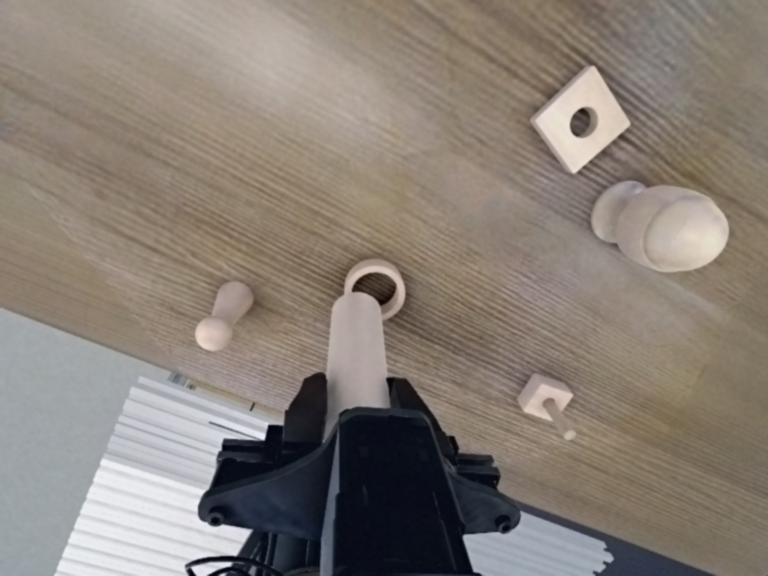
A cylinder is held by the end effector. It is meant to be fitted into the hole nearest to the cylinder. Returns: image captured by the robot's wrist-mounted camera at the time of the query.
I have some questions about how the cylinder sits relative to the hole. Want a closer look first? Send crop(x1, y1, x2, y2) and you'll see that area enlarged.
crop(220, 220, 440, 440)
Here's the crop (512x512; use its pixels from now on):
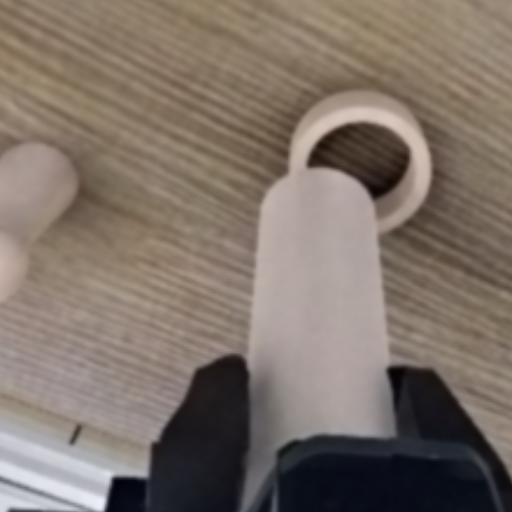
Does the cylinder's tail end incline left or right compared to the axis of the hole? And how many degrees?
Left, 2°
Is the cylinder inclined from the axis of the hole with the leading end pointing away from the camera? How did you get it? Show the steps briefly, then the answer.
Leading end at x=317, y=215
50 mm back along its center line: x=318, y=347
If it were straight, that would be at x=322, y=321
The difference has a component of 27.0 px away from the camera
At about 4.06 px/mm, that's 27.0 / 4.06 = 6.7 mm
Its tail end leans asin(6.7 / 50) = 8° that way, so its leading end points toward the camera
Final answer: No
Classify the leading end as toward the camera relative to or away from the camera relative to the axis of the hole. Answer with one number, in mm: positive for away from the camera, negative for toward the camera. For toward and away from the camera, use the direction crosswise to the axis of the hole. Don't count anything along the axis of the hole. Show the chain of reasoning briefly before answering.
Leading end at x=317, y=215, hole at x=361, y=174
Gap along the axis ≈ 30.1 mm
Pushed straight in, it lands at x=315, y=169
Its miss has a component of 9.3 px toward the camera
Scale that way ≈ 3.22 px/mm
Offset = 9.3 / 3.22 = 2.9 mm
Final answer: -2.9
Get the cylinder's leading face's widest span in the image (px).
114 px
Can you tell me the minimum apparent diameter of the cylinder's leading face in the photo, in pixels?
95 px
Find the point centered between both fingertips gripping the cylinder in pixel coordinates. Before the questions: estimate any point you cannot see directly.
x=317, y=417
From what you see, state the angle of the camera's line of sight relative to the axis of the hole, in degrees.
24°
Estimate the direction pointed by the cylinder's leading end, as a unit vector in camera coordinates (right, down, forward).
[-0.06, -0.51, 0.86]
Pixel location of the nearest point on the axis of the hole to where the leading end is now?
x=368, y=221
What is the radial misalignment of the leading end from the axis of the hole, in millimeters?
13.0 mm
